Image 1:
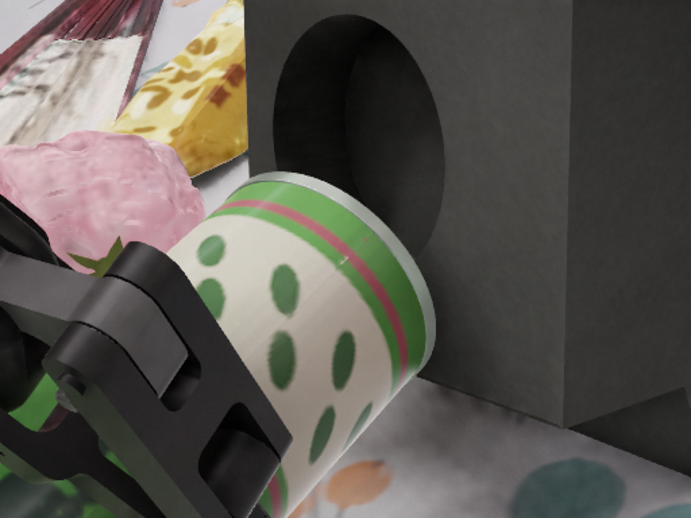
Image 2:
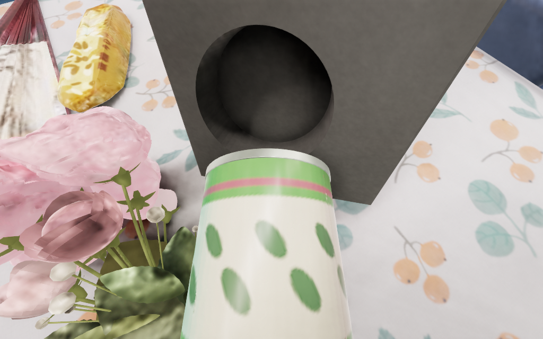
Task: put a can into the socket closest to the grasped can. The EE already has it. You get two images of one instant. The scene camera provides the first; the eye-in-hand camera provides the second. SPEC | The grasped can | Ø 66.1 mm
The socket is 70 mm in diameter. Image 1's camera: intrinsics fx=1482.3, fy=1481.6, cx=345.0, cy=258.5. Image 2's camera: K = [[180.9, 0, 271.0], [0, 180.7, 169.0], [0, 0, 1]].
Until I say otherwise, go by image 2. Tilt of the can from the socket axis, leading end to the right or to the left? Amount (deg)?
Left, 18°

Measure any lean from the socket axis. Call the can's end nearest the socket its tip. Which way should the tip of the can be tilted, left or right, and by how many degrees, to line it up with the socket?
Right, 18 degrees

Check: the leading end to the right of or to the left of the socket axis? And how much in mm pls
Right, 16.6 mm

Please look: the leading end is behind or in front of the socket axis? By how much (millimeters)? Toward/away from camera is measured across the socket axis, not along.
Behind, 27.7 mm

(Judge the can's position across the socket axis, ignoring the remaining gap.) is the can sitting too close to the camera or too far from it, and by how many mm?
too far from the camera, 27.7 mm

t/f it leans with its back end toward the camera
false

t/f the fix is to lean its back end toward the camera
true
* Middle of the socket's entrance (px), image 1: (353, 149)
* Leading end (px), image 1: (326, 281)
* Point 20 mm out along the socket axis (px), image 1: (292, 159)
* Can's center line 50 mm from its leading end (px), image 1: (206, 401)
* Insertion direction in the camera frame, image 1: [0.77, -0.17, 0.61]
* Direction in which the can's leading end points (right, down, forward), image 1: [0.56, -0.56, 0.61]
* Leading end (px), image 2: (268, 179)
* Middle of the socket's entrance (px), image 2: (261, 112)
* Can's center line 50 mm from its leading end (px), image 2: (267, 284)
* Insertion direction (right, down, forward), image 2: [0.20, -0.66, 0.72]
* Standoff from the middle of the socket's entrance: 15.6 mm
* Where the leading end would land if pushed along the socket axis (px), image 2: (273, 161)
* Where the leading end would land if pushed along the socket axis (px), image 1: (372, 270)
